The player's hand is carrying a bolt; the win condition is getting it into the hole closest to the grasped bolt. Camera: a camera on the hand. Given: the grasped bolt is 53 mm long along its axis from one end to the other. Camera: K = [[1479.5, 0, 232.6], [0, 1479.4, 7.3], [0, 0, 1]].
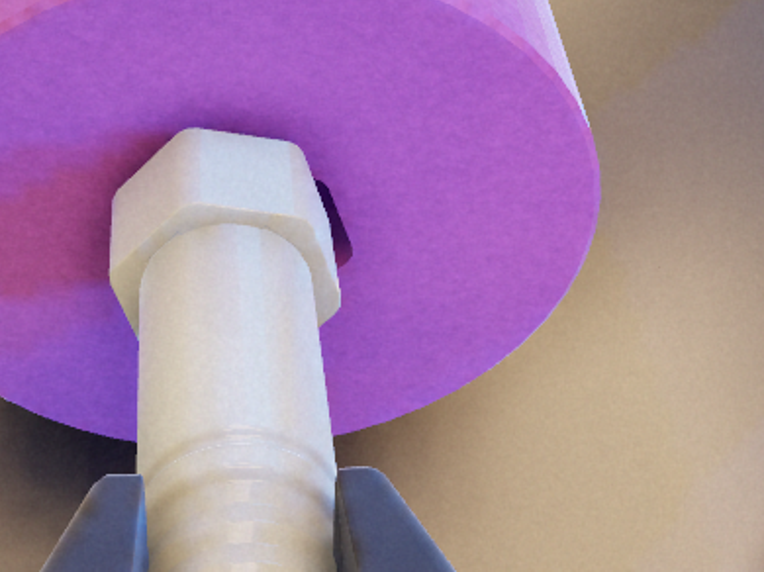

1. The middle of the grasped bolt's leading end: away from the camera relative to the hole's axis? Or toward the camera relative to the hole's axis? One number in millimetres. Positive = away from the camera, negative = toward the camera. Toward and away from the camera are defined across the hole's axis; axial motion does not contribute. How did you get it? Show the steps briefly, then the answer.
Leading end at (221, 212), hole at (240, 243)
Gap along the axis ≈ 3.0 mm
Pushed straight in, it lands at (220, 189)
Its miss has a component of 54.9 px toward the camera
Scale that way ≈ 6.97 px/mm
Offset = 54.9 / 6.97 = 7.9 mm
Answer: -7.9
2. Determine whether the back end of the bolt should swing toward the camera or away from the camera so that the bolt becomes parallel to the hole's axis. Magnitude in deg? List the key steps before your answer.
Leading end at (221, 212)
30 mm back along its center line: (235, 459)
If it were straight, that would be at (237, 496)
The difference has a component of 33.7 px toward the camera
At about 7.29 px/mm, that's 33.7 / 7.29 = 4.6 mm
Its back end leans asin(4.6 / 30) = 9° that way, so its leading end points away from the camera
Answer: Away, 9°
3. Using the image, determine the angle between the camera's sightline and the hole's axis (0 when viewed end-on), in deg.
49°
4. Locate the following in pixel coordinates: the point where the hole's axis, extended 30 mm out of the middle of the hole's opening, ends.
(258, 516)
